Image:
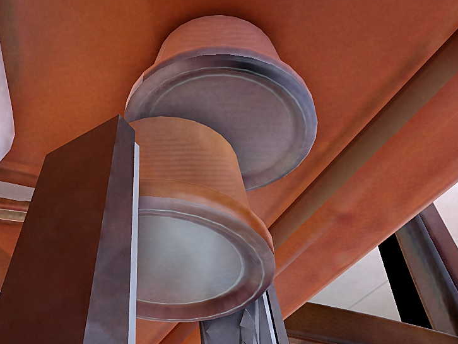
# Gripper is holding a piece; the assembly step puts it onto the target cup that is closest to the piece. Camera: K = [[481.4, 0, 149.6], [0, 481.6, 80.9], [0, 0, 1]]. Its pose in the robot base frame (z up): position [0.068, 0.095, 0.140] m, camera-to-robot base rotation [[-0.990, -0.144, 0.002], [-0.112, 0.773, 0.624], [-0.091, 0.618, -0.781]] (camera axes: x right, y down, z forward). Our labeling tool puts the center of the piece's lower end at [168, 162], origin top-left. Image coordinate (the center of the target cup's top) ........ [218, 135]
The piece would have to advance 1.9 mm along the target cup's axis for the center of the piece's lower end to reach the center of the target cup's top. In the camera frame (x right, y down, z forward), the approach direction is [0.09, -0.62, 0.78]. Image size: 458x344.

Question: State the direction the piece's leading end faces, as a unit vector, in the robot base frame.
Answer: [0.00, -0.02, -1.00]

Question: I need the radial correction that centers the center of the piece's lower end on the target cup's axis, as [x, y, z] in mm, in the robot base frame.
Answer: [-9.4, -8.5, 0.0]

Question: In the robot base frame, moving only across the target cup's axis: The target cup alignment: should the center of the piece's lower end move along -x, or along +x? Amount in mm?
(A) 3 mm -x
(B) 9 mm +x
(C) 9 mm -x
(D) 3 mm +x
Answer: C

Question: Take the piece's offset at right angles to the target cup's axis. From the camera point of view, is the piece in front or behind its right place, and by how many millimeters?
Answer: Behind, 7 mm

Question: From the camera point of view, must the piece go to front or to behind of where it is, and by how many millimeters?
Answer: To front, 7 mm

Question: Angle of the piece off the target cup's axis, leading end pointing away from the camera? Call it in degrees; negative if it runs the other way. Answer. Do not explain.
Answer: -1

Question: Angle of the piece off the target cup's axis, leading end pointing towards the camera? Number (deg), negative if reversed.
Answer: 1

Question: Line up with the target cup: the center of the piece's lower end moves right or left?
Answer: right

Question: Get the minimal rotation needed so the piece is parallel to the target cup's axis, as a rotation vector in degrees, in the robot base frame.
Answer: [1, 0, 0]
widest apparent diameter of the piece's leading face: 137 px
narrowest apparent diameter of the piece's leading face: 91 px
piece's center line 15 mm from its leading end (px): [163, 220]
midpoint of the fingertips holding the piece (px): [171, 224]
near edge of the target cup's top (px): [223, 56]
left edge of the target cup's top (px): [122, 132]
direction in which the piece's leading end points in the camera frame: [0.10, -0.63, 0.77]
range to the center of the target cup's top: 10.4 cm
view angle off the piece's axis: 49 degrees
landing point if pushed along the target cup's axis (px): [169, 156]
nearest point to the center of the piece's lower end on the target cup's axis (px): [218, 142]
